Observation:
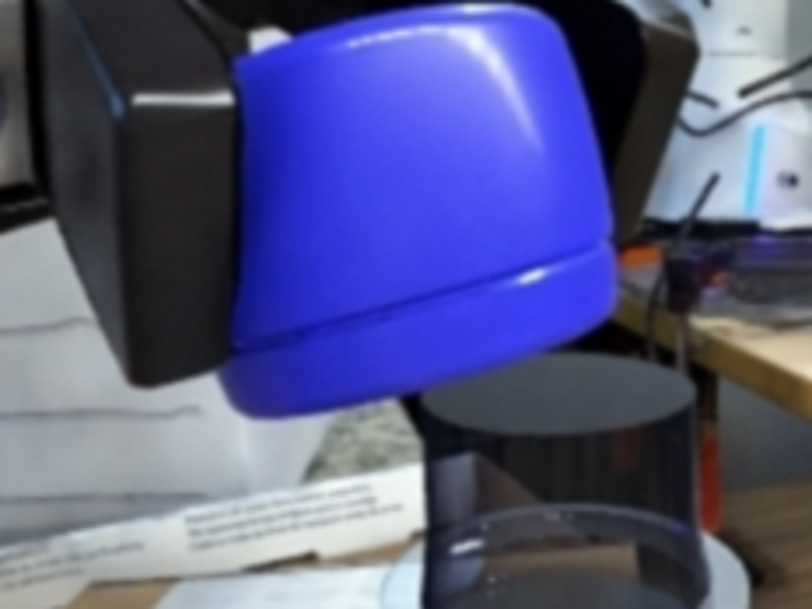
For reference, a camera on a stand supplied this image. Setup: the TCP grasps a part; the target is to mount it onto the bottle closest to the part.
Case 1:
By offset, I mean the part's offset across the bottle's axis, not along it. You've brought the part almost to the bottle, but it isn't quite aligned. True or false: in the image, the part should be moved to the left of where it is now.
False
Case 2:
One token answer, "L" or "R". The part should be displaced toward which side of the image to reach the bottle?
R
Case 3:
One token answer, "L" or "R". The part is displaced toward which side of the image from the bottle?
L
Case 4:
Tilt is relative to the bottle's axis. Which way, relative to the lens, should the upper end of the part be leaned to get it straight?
Toward the lens
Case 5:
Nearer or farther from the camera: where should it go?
farther
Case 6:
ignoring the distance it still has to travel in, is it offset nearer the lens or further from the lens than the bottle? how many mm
nearer the lens, 7.6 mm
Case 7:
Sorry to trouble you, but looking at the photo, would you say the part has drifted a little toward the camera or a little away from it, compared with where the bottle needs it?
toward
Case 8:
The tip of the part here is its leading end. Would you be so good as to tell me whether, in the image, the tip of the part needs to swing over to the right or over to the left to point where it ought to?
It needs to swing 12° over to the left.
